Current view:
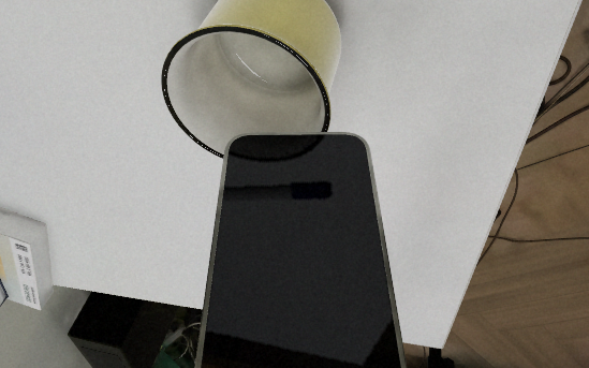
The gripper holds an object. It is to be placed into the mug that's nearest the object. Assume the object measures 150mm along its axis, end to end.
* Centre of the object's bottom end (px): (297, 136)
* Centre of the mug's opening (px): (243, 106)
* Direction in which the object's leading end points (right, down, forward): [-0.03, -0.73, 0.68]
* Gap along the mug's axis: 12.5 mm
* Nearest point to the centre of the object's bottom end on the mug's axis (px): (237, 120)
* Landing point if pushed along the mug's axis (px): (302, 122)
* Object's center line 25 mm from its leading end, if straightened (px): (287, 169)

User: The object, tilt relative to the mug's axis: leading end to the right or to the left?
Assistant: Left
